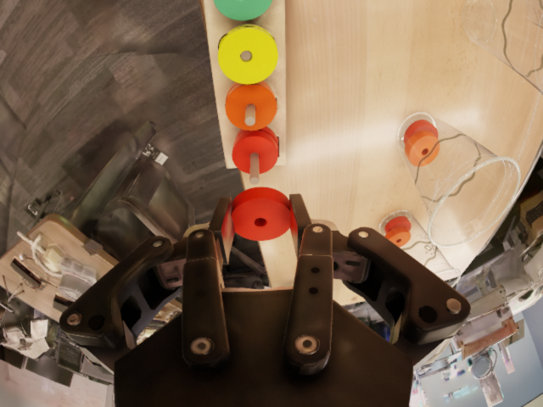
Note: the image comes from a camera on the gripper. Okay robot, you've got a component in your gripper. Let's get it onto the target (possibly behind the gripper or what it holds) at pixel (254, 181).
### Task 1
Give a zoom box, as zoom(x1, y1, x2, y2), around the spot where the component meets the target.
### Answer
zoom(230, 150, 340, 260)
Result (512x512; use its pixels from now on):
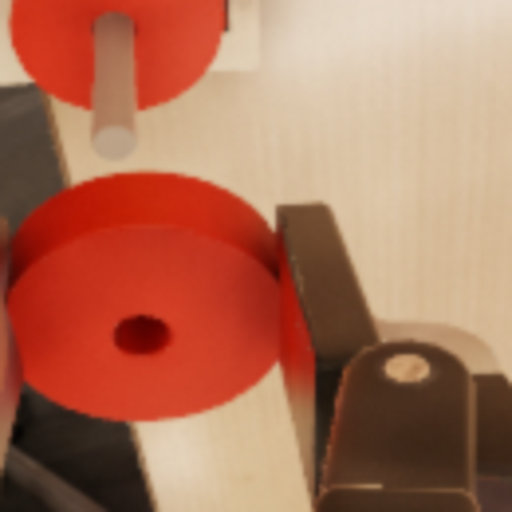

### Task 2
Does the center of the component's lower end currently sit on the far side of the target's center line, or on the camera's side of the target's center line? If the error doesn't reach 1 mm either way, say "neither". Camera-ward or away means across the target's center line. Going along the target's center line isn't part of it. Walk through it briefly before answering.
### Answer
Leading end at (144, 276), target at (114, 144)
Gap along the axis ≈ 29.6 mm
Pushed straight on, it lands at (138, 135)
Its miss has a component of 8.1 px towards the camera
Scale that way ≈ 5.2 px/mm
Offset = 8.1 / 5.2 = 1.6 mm
Answer: camera's side

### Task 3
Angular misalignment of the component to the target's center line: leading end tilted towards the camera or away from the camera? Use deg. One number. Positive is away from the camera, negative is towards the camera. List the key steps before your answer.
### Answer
If it were straight, the component would be seen about 45° from end-on
It's seen about 45° from end-on
Its rear end leans 45 - 45 = 0°
Answer: 0
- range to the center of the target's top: 18.0 cm
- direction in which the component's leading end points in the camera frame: [-0.05, -0.69, 0.72]
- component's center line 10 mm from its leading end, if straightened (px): (146, 332)
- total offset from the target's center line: 3.9 mm
